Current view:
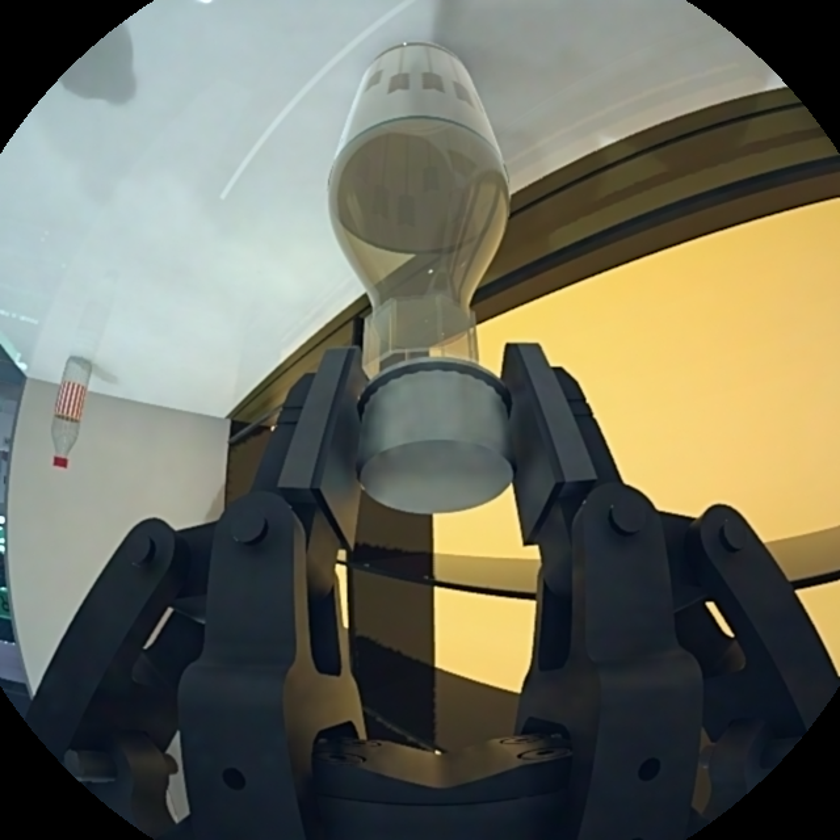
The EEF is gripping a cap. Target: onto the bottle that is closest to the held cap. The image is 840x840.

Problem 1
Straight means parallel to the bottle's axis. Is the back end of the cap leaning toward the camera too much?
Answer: Yes

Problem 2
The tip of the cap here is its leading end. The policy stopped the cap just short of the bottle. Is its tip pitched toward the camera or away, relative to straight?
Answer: Its tip is pitched away from the camera.

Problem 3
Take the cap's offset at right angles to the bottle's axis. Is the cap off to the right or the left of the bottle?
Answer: It's off to the right.

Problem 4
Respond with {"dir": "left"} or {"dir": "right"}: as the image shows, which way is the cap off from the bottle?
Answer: {"dir": "right"}
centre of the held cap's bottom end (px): (434, 416)
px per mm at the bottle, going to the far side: 1.8
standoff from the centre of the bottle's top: 9.9 mm
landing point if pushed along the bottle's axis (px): (433, 373)
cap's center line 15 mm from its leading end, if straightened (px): (436, 487)
